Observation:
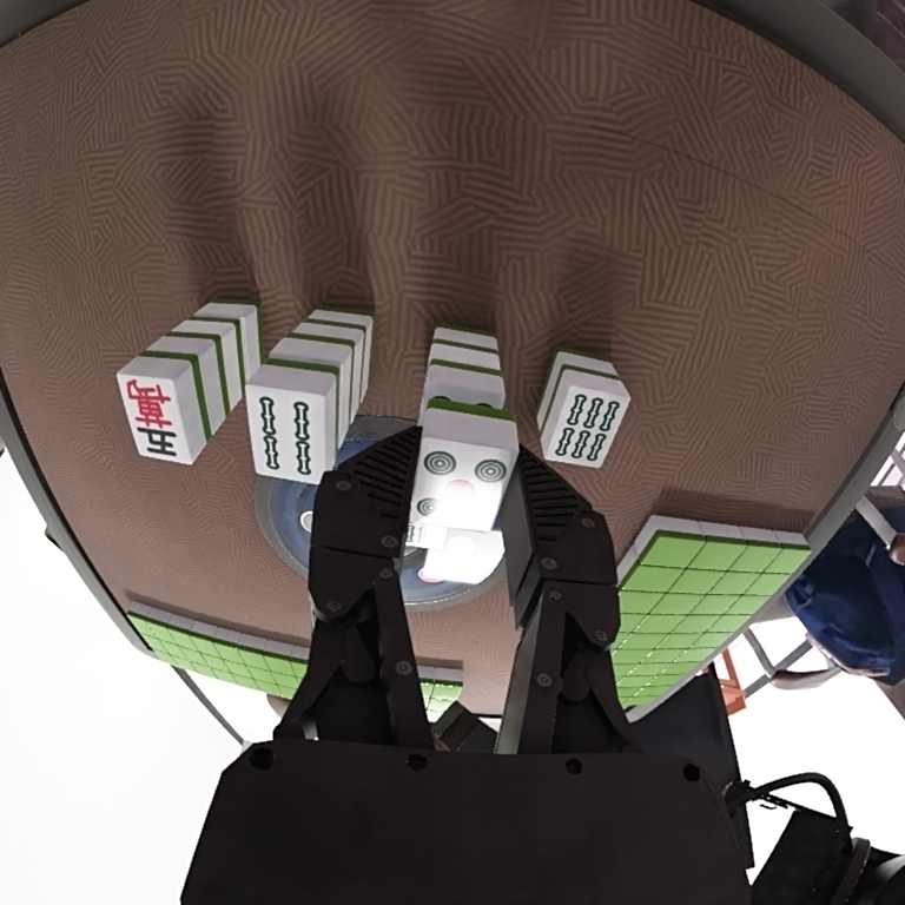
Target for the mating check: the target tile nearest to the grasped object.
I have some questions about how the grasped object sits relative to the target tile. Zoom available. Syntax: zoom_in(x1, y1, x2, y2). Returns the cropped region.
zoom_in(370, 340, 570, 540)
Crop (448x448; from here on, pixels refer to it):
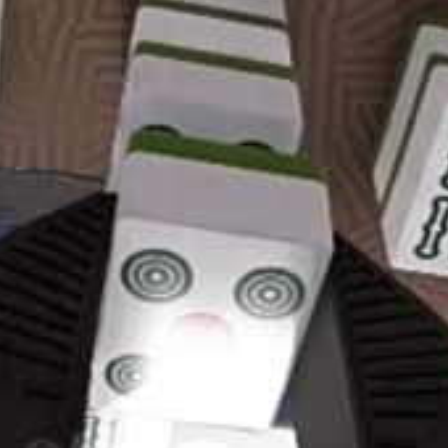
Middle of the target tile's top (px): (193, 209)
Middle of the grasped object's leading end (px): (206, 245)
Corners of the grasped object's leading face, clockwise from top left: (131, 123), (328, 157), (268, 346), (101, 320)
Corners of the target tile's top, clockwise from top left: (125, 90), (305, 122), (252, 312), (94, 286)
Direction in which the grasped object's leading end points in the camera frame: [0.05, -0.65, 0.76]
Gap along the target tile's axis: 16 mm
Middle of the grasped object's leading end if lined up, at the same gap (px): (190, 256)
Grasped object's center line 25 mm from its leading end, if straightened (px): (202, 331)
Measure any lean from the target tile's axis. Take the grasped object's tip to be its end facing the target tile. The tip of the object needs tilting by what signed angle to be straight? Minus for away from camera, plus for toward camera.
-3°
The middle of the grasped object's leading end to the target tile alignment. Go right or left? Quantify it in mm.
Left, 3 mm
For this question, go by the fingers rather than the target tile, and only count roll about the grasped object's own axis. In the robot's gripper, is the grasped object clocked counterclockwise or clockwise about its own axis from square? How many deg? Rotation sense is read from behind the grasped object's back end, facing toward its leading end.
Counterclockwise, 1 deg
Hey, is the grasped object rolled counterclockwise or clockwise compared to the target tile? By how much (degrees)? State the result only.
0 deg
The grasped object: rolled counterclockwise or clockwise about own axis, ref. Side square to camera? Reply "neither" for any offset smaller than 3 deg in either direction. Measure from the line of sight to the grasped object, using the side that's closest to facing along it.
Clockwise
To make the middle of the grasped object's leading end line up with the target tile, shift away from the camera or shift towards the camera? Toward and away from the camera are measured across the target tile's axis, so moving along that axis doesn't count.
Away
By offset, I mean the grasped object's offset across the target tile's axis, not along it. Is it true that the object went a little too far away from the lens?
No
